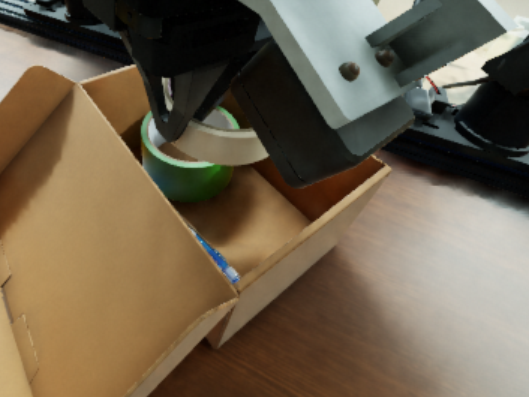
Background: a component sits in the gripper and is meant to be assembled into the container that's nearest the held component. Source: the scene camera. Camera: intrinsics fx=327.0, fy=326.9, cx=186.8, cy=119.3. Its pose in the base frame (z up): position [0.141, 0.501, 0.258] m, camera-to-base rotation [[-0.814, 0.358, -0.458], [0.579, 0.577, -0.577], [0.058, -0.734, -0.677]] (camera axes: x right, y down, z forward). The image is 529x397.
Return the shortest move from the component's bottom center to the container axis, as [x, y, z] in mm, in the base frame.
[0.5, -1.9, 0.0]
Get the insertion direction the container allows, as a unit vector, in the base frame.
[0.00, 0.00, -1.00]
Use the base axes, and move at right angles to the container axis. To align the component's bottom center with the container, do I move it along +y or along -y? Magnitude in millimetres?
-y, 2 mm
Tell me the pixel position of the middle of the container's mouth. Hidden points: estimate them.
(217, 122)
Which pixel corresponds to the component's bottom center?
(221, 114)
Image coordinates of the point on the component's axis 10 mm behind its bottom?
(223, 103)
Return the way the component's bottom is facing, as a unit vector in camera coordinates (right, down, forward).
[-0.08, 0.72, 0.69]
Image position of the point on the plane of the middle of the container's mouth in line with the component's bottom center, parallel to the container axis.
(219, 123)
